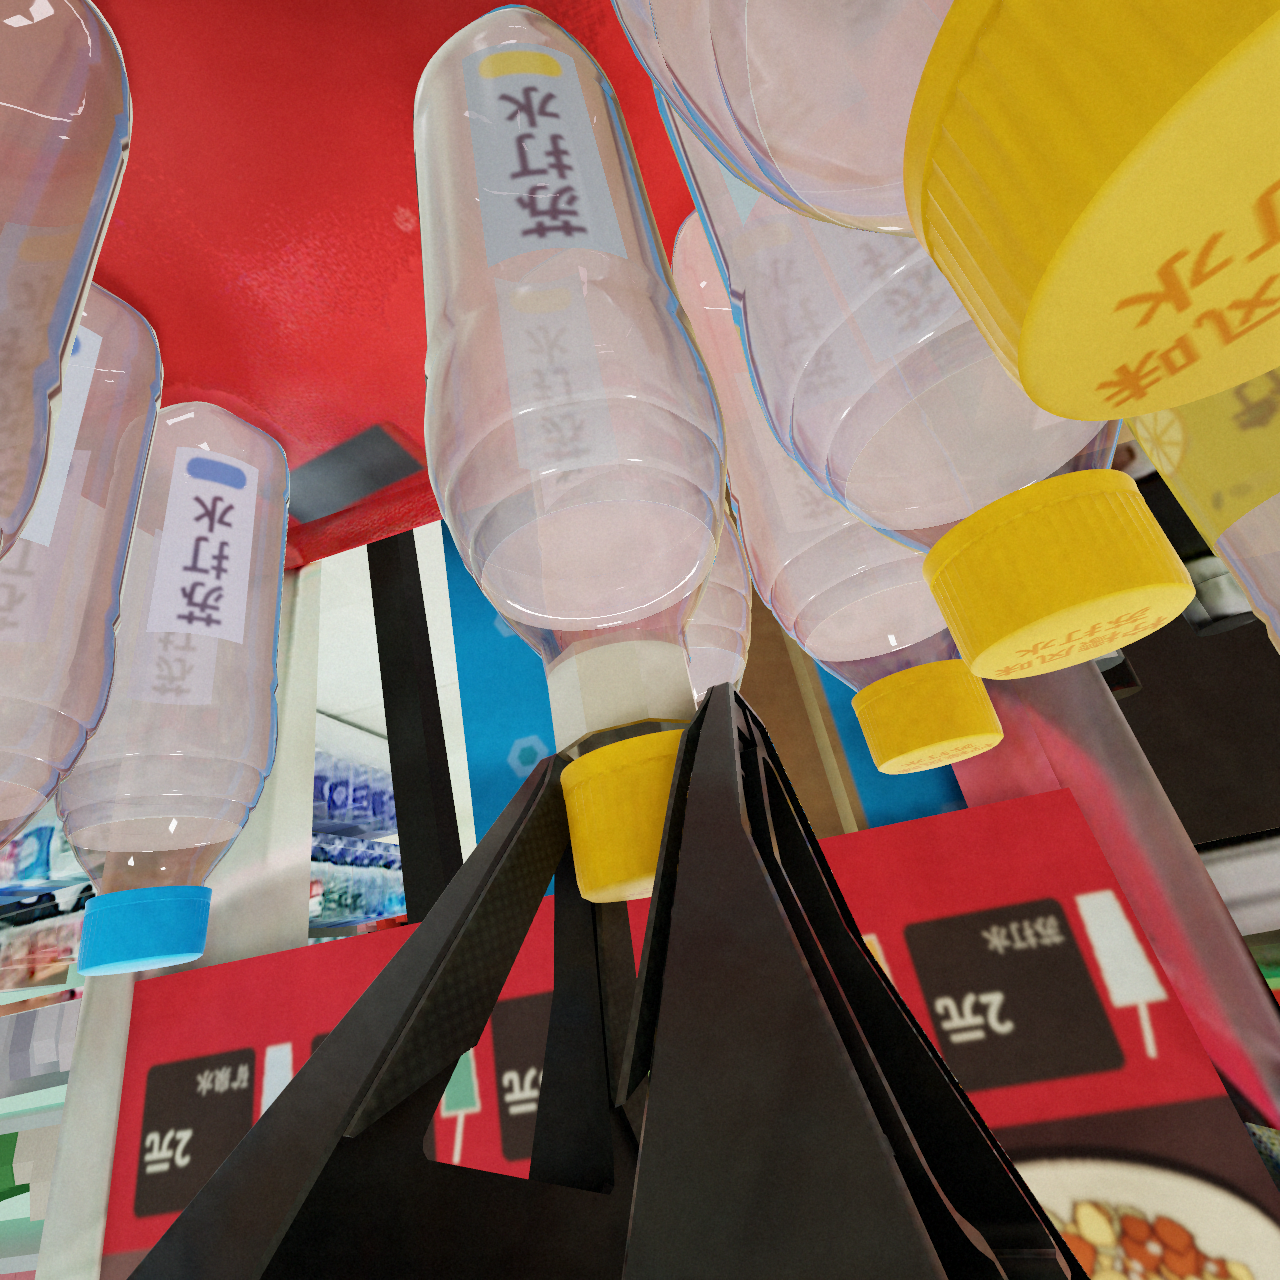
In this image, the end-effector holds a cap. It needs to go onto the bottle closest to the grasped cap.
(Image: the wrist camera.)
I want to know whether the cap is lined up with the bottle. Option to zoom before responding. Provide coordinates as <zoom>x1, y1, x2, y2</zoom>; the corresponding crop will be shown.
<zoom>490, 610, 810, 930</zoom>
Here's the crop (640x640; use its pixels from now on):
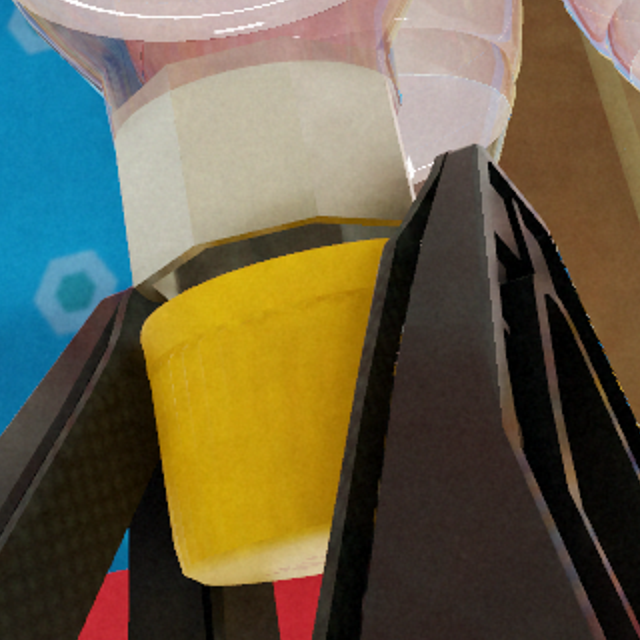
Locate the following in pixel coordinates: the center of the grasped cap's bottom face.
(331, 305)
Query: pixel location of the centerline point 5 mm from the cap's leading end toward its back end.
(343, 365)
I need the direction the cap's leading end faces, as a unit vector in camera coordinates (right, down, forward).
[-0.18, -0.88, 0.44]
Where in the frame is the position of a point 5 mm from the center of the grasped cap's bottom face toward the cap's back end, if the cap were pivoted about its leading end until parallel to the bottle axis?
(343, 365)
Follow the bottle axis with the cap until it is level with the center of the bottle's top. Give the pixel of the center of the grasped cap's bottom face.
(321, 254)
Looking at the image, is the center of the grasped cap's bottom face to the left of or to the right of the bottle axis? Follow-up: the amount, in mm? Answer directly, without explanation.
right, 3.2 mm
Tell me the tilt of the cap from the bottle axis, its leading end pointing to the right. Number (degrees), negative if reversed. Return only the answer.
0
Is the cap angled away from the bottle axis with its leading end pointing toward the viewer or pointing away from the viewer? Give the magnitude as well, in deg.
away, 1 degree
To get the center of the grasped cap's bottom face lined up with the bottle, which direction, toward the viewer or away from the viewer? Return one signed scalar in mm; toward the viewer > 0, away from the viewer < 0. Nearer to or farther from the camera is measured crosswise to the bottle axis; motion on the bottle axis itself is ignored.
-2.6
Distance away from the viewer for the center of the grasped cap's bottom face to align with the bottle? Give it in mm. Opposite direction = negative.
2.6
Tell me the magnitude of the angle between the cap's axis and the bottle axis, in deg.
1 degree
